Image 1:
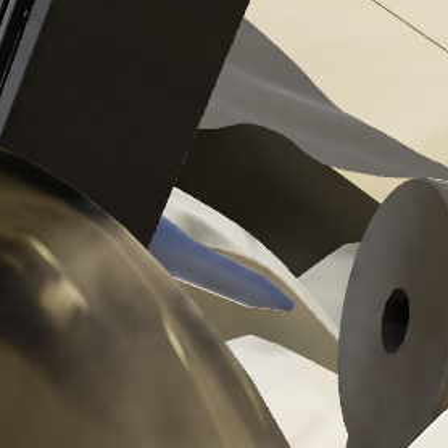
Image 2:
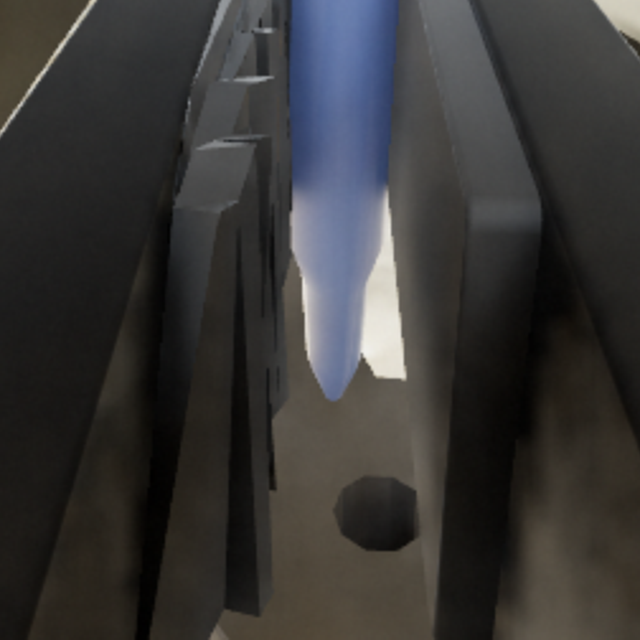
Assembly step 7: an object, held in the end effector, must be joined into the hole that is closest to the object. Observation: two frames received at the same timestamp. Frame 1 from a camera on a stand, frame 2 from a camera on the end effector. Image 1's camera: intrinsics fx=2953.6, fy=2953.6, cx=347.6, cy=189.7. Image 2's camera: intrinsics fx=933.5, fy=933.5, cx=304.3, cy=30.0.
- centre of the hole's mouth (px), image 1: (395, 320)
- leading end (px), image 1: (290, 306)
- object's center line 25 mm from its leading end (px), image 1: (164, 250)
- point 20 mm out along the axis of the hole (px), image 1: (285, 303)
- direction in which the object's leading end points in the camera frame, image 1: [0.80, 0.38, 0.46]
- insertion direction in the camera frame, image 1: [0.91, 0.16, 0.37]
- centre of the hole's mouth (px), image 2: (379, 512)
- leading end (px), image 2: (333, 393)
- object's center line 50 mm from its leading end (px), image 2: (340, 48)
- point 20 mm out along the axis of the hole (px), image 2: (383, 386)
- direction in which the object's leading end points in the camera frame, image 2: [0.01, 0.81, 0.59]
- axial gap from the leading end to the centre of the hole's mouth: 22 mm
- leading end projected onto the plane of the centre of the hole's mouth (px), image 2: (332, 531)
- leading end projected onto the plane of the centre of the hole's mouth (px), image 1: (410, 325)
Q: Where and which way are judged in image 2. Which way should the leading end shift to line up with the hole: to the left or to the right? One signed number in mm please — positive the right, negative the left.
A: 6
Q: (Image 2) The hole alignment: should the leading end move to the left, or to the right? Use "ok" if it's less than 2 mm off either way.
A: right
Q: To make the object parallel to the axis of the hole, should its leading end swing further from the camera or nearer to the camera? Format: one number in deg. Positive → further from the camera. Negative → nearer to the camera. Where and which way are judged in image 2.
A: -15
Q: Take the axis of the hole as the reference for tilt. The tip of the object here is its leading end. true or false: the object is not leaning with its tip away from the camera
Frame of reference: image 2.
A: false
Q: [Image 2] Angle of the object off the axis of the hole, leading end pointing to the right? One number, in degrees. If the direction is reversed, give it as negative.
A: -1
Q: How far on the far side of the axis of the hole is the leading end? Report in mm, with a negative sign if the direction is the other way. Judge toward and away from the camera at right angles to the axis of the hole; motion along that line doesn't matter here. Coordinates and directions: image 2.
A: -3
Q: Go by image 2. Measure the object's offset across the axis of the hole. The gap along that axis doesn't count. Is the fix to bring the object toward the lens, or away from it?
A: Away from the lens, 3 mm.
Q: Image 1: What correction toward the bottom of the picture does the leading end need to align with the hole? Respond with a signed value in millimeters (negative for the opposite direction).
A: 0
